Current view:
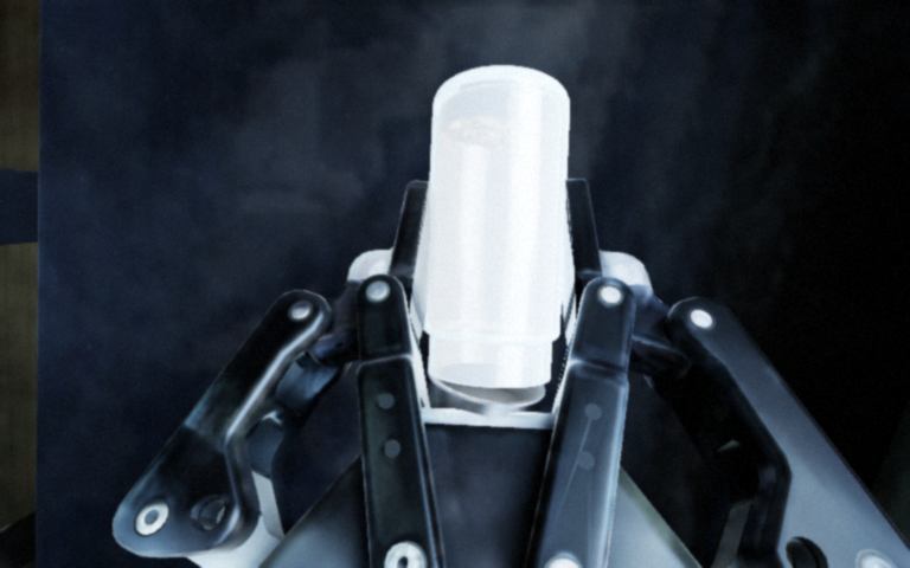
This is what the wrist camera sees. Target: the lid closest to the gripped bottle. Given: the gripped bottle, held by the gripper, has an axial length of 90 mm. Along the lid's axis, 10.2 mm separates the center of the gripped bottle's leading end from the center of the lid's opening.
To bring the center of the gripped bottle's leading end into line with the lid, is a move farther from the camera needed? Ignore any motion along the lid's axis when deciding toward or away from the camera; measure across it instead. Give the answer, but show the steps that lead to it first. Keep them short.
Leading end at (488, 373), lid at (486, 377)
Gap along the axis ≈ 10.2 mm
Pushed straight in, it lands at (483, 403)
Its miss has a component of 26.2 px closer to the camera
Scale that way ≈ 1.16 px/mm
Offset = 26.2 / 1.16 = 22.6 mm
Answer: yes
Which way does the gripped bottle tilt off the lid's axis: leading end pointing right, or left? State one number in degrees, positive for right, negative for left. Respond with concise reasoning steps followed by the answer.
Leading end at (488, 373)
50 mm back along its center line: (495, 216)
If it were straight, that would be at (515, 216)
The difference has a component of 21.2 px left
At about 3.27 px/mm, that's 21.2 / 3.27 = 6.5 mm
Its back end leans asin(6.5 / 50) = 7° that way, so its leading end points right
Answer: 7
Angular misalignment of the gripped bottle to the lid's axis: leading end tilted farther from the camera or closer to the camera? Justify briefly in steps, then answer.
If it were straight, the gripped bottle would be seen about 69° from end-on
It's seen about 78° from end-on
Its back end leans 78 - 69 = 9° farther from the camera, so its leading end points closer to the camera
Answer: closer
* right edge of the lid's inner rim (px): (540, 387)
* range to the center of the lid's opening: 16.6 cm
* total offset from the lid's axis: 22.6 mm
